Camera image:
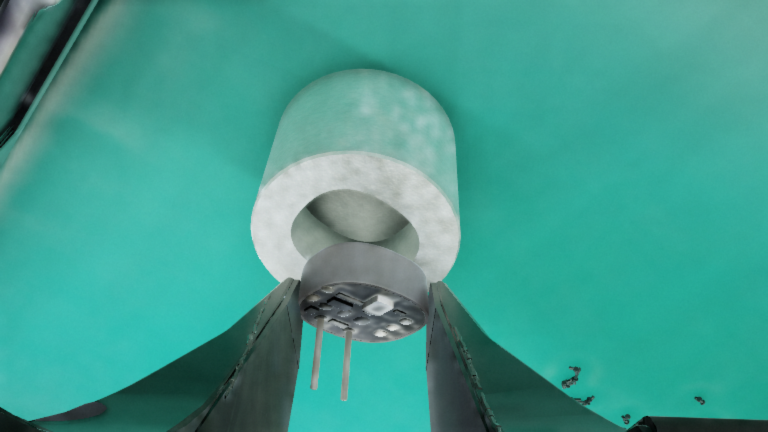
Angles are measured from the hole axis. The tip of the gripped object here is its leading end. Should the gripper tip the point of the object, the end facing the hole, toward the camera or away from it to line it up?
Away from it

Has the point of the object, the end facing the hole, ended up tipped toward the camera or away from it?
Toward the camera

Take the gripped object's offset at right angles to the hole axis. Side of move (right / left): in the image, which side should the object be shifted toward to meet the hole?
Left

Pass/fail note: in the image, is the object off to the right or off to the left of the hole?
Off to the right

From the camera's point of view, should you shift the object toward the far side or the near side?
The near side

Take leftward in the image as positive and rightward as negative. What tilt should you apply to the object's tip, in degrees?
-2°
